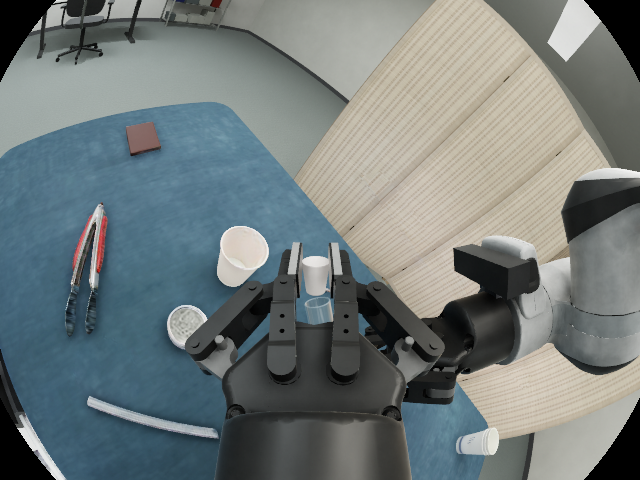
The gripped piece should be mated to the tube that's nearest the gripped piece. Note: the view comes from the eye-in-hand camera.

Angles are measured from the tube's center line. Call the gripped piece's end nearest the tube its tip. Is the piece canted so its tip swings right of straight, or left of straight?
Left

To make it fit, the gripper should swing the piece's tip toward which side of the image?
Right

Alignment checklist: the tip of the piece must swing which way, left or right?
right

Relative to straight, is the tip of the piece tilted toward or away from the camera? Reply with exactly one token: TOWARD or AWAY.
AWAY

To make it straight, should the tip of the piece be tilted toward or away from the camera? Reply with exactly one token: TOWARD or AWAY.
TOWARD
